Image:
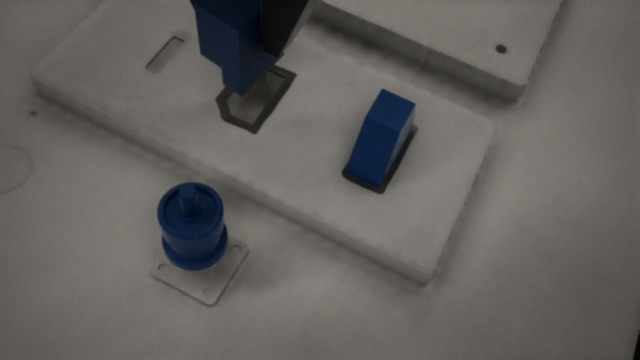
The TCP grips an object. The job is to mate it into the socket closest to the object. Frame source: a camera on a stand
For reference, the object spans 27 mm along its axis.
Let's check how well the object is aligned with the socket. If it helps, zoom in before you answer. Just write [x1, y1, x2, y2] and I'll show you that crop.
[80, 0, 320, 240]
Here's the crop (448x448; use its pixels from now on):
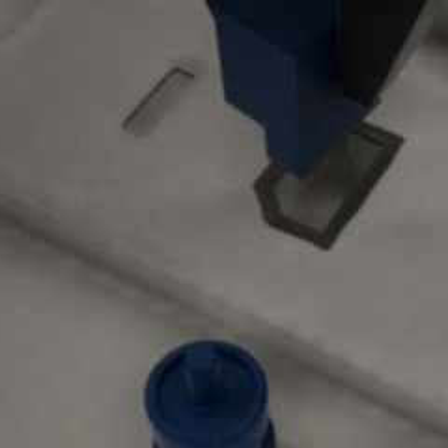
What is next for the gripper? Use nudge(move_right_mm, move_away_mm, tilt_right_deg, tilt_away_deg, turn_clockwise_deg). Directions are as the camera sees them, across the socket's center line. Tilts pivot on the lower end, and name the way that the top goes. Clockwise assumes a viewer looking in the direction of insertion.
nudge(0.6, 2.6, 1, 3, 0)
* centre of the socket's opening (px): (323, 173)
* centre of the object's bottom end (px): (319, 125)
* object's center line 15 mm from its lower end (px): (317, 48)
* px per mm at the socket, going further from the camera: 5.5
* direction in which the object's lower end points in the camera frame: [-0.08, 0.47, 0.88]
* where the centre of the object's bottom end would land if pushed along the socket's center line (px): (319, 187)
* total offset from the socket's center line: 3 mm
